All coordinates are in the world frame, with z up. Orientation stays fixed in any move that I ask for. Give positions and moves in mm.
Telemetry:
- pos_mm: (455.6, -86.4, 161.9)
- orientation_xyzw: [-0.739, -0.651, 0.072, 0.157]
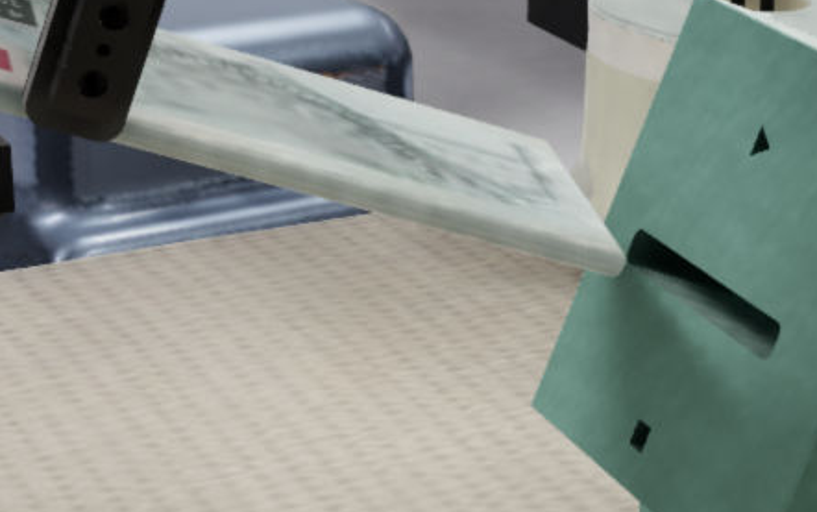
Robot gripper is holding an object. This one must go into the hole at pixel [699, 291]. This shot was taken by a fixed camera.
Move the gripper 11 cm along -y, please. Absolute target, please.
(455.6, -196.4, 161.9)
